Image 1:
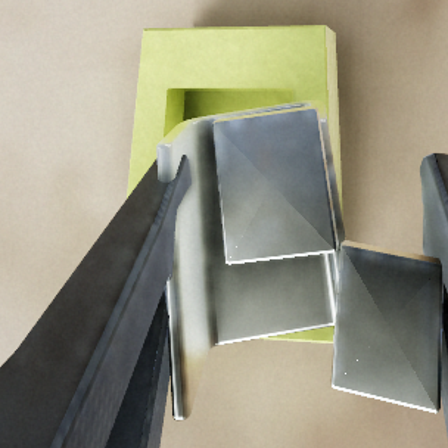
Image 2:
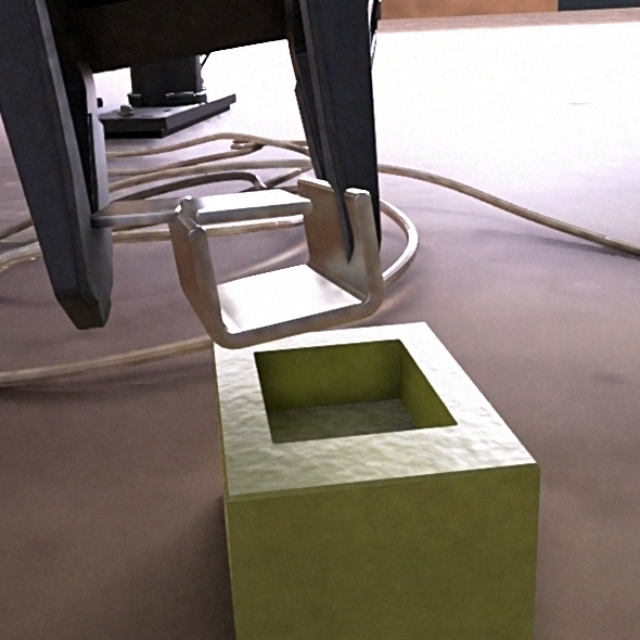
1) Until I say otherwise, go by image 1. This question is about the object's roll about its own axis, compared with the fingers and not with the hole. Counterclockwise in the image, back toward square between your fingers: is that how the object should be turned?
No

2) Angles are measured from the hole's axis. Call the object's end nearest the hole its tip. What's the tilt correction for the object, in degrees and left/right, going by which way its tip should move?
7° right

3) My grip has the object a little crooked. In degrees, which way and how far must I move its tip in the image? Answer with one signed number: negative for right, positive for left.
-7°

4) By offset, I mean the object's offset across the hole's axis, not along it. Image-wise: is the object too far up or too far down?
Too far down

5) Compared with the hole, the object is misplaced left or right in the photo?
Right

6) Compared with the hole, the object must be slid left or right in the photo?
Left

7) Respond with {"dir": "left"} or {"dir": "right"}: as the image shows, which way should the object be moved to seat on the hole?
{"dir": "left"}

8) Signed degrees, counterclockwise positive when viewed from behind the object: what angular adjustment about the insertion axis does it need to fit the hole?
-8

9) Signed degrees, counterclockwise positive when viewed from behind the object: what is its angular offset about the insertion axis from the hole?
+8

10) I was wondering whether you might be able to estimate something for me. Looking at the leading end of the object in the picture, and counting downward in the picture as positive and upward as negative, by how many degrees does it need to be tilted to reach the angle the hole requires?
+6°
